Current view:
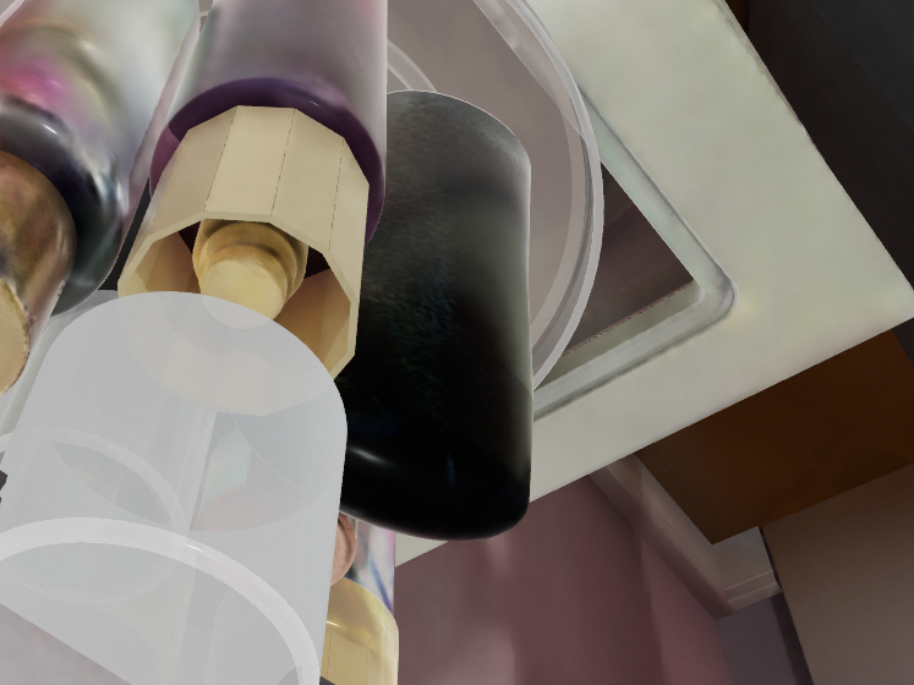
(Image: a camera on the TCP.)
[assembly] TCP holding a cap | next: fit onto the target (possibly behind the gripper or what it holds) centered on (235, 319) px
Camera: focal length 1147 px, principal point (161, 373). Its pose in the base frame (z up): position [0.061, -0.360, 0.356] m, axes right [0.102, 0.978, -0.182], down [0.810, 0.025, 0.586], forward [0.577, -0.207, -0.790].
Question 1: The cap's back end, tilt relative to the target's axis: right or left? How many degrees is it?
left, 1 degree

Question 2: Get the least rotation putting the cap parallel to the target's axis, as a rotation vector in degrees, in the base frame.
[-1, -3, 0]

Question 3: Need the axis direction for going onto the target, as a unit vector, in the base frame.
[0.00, 0.00, -1.00]

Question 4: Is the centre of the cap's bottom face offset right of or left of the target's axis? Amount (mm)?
left, 3 mm

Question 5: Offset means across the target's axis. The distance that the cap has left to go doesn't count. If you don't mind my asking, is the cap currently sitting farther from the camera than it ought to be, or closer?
farther

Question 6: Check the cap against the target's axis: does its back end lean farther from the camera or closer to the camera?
farther
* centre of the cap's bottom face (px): (189, 420)
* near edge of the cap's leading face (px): (218, 297)
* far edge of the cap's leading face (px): (164, 523)
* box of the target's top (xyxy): [118, 212, 358, 414]
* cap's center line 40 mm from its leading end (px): (132, 622)
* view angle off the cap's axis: 43 degrees
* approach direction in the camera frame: [0.18, -0.59, 0.79]
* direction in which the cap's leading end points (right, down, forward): [0.20, -0.62, 0.76]
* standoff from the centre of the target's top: 29 mm
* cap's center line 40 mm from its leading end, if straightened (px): (138, 613)
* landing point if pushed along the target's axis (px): (216, 318)
